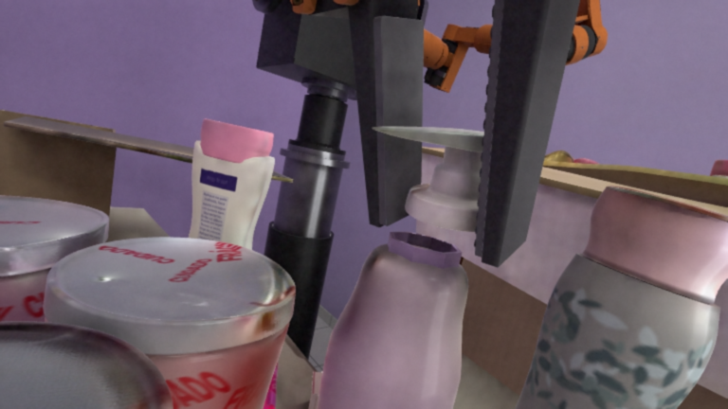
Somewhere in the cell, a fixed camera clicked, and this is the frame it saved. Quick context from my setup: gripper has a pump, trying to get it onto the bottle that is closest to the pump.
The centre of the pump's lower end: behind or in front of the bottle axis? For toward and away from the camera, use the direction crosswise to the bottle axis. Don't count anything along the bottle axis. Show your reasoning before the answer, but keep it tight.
Lower end at (450, 216), bottle at (424, 241)
Gap along the axis ≈ 11.6 mm
Pushed straight on, it lands at (442, 249)
Its miss has a component of 3.0 px toward the viewer
Scale that way ≈ 0.61 px/mm
Offset = 3.0 / 0.61 = 4.9 mm
Answer: in front

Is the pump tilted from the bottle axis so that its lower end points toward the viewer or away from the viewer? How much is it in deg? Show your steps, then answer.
If it were straight, the pump would be seen about 83° from end-on
It's seen about 73° from end-on
Its top leans 83 - 73 = 10° toward the viewer, so its lower end points away from the viewer
Answer: 10° away

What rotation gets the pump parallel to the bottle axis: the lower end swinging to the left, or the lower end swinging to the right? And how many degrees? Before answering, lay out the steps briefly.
Lower end at (450, 216)
20 mm back along its center line: (460, 156)
If it were straight, that would be at (465, 157)
The difference has a component of 5.1 px to the left
At about 3.21 px/mm, that's 5.1 / 3.21 = 1.6 mm
Its top leans asin(1.6 / 20) = 5° that way, so its lower end points to the right
Answer: 5° left

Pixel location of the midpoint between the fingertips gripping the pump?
(442, 226)

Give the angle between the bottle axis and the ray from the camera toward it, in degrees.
78
